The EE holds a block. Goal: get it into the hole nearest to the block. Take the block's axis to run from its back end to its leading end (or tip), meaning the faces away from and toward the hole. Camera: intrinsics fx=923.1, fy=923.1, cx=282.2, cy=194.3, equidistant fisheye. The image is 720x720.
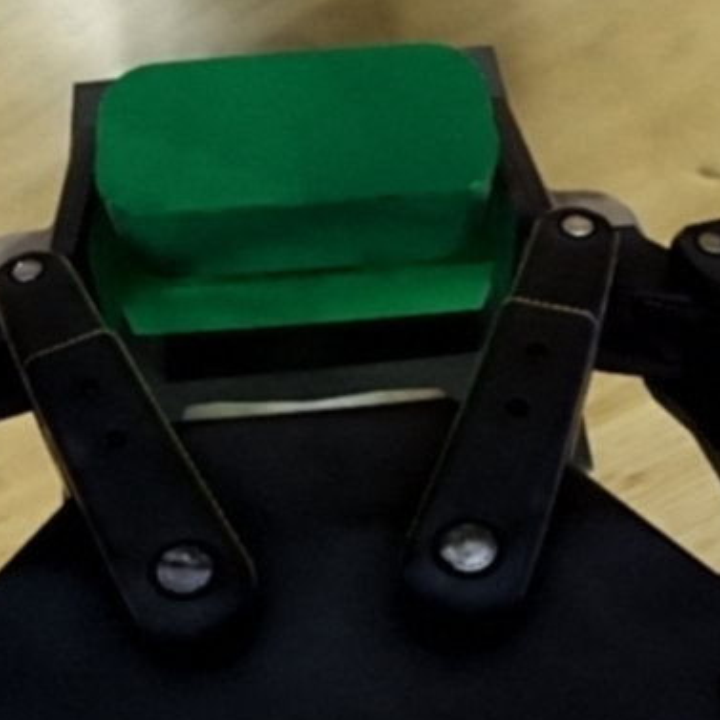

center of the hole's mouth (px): [319, 282]
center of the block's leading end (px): [302, 246]
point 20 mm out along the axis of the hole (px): [318, 234]
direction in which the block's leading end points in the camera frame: [0.05, 0.51, 0.86]
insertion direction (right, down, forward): [0.04, 0.51, 0.86]
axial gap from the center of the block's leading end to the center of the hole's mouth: 13 mm
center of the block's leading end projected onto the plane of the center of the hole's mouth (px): [304, 277]
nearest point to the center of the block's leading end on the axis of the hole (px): [318, 251]
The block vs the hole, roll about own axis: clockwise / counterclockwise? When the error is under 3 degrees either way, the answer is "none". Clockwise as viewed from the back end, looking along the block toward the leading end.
none
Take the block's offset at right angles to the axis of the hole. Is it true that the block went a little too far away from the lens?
Yes
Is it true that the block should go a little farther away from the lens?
No
